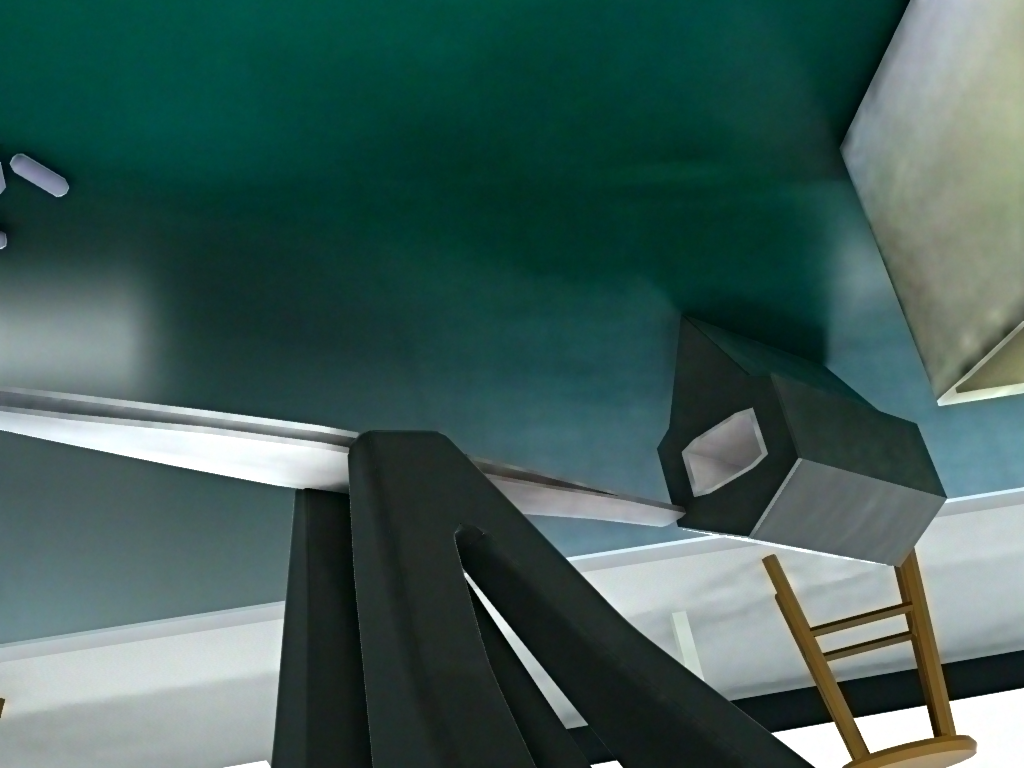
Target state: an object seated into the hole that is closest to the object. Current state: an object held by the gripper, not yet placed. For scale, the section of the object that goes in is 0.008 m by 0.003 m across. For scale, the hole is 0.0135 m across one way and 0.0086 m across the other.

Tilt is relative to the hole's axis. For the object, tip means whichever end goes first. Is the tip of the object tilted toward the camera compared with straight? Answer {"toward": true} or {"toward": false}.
{"toward": false}
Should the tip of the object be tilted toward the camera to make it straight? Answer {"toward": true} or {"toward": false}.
{"toward": true}
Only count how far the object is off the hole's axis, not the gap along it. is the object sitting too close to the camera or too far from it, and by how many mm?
too far from the camera, 7.2 mm
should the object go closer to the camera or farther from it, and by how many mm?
closer to the camera, 7.2 mm
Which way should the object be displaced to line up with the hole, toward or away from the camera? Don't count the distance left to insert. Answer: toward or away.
toward
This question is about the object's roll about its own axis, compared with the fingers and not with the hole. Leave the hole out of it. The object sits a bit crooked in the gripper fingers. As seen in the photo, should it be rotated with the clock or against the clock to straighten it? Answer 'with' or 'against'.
against
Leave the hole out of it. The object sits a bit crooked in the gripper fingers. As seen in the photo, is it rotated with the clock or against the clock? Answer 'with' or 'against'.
with
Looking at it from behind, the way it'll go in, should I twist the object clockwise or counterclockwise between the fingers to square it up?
counterclockwise
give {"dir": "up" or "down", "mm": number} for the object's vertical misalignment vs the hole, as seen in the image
{"dir": "down", "mm": 11.8}
